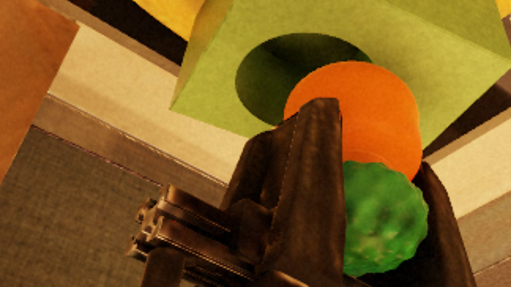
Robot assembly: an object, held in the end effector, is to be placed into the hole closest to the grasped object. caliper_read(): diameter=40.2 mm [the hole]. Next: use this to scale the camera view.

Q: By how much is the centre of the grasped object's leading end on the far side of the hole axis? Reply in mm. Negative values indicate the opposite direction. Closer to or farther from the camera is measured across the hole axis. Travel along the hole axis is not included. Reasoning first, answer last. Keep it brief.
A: Leading end at (350, 102), hole at (307, 87)
Gap along the axis ≈ 1.0 mm
Pushed straight in, it lands at (350, 99)
Its miss has a component of 11.5 px further from the camera
Scale that way ≈ 2.46 px/mm
Offset = 11.5 / 2.46 = 4.7 mm
Final answer: 4.7

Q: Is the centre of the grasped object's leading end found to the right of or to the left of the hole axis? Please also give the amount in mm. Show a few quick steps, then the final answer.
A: Leading end at (350, 102), hole at (307, 87)
Gap along the axis ≈ 1.0 mm
Pushed straight in, it lands at (350, 99)
Its miss has a component of 43.2 px to the right
Scale that way ≈ 3.56 px/mm
Offset = 43.2 / 3.56 = 12.1 mm
Final answer: right, 12.1 mm
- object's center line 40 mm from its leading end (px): (353, 229)
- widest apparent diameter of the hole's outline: 145 px
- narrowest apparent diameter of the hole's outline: 101 px
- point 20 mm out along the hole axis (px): (304, 144)
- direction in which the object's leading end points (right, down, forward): [0.00, -0.63, 0.78]
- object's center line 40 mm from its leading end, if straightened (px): (353, 230)
